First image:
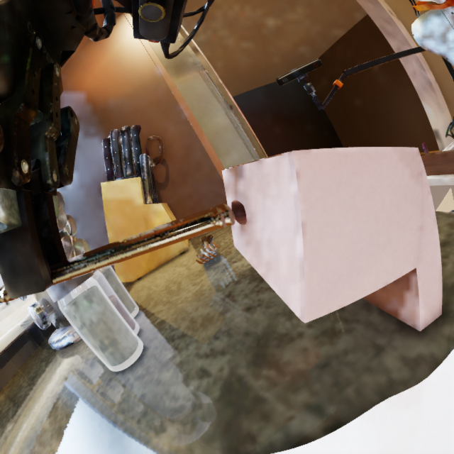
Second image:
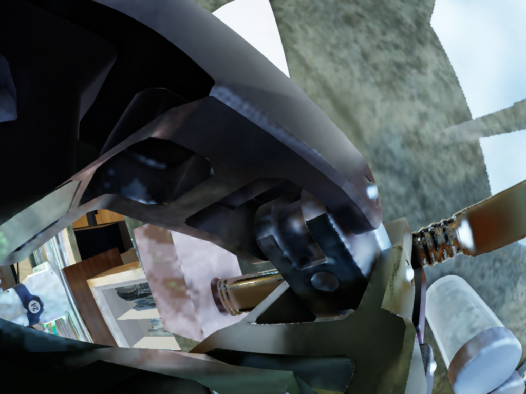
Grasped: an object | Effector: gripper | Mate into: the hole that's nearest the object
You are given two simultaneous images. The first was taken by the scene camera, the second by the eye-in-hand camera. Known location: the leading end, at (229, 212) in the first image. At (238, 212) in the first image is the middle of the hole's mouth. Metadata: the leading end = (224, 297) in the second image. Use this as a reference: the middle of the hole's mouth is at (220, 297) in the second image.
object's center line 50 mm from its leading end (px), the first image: (109, 254)
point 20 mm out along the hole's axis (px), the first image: (188, 222)
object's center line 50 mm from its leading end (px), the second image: (307, 281)
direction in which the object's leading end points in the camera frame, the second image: [-0.78, 0.36, 0.52]
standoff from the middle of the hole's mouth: 0.34 cm
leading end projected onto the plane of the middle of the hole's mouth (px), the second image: (220, 297)
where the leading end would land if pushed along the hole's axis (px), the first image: (237, 211)
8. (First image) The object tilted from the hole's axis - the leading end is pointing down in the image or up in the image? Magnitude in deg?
up, 7.1 deg
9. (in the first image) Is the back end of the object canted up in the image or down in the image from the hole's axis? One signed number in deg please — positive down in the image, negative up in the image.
7.1
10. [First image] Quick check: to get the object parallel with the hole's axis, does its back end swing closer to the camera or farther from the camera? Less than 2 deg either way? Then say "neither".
farther
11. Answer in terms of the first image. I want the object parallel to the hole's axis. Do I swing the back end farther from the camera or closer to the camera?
farther
